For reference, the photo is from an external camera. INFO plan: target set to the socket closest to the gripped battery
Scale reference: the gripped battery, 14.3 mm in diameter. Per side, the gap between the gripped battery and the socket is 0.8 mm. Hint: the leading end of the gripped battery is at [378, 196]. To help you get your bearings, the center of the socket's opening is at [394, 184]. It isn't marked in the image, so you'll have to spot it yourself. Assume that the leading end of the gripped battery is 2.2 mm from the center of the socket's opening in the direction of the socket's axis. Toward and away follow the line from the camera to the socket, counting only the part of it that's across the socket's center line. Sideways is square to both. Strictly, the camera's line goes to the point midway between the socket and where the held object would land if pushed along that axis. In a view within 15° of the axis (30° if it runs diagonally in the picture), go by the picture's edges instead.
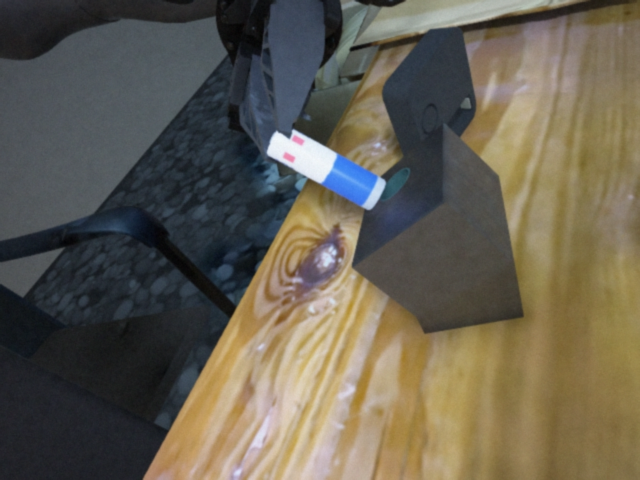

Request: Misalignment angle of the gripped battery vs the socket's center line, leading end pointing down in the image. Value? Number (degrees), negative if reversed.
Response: -11
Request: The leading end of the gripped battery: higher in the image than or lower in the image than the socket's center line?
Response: Lower
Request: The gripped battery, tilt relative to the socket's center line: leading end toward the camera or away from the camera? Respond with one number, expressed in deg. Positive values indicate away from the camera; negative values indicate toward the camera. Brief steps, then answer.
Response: If it were straight, the gripped battery would be seen about 71° from end-on
It's seen about 81° from end-on
Its back end leans 81 - 71 = 10° away from the camera, so its leading end points toward the camera
Answer: -10
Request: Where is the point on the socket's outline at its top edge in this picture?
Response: [407, 169]
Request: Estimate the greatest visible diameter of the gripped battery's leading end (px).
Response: 35 px
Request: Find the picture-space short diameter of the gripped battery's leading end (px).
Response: 6 px
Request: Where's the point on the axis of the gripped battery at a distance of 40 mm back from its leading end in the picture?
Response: [293, 149]
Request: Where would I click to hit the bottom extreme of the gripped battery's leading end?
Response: [369, 211]
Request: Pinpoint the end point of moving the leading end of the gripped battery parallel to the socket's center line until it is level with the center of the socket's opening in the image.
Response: [381, 199]
